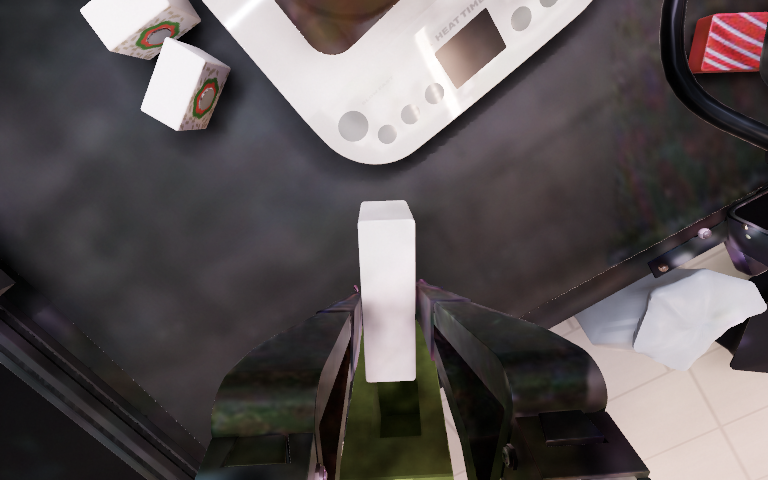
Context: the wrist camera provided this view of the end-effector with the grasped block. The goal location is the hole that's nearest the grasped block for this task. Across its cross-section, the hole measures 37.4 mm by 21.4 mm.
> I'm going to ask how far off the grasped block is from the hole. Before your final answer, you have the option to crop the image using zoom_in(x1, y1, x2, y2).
zoom_in(170, 110, 540, 480)
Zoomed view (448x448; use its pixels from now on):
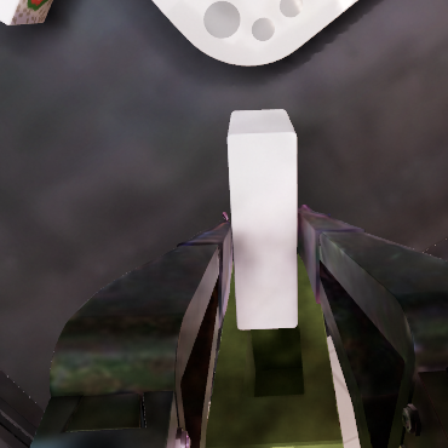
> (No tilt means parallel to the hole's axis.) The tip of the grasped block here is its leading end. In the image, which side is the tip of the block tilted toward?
Left
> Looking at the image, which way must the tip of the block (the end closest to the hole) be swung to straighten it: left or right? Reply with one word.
right
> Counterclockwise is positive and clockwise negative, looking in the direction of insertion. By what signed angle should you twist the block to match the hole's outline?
-4°
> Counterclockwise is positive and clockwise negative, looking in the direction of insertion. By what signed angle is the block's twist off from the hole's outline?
+4°
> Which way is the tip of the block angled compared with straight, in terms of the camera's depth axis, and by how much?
Toward the camera, 2°
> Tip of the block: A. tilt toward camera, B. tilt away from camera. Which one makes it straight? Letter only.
B
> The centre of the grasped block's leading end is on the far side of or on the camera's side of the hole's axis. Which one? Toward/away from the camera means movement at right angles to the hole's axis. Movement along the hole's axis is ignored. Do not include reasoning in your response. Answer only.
far side
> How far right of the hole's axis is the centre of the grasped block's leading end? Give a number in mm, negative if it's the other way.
0
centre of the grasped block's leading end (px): (265, 297)
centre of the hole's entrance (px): (273, 354)
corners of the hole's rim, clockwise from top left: (248, 323), (298, 319), (304, 394), (242, 397)
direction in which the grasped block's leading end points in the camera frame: [0.03, 0.96, 0.29]
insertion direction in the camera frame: [0.12, 0.94, 0.32]
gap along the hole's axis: 22 mm
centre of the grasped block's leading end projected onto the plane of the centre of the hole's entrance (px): (271, 344)
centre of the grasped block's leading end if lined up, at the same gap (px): (267, 306)
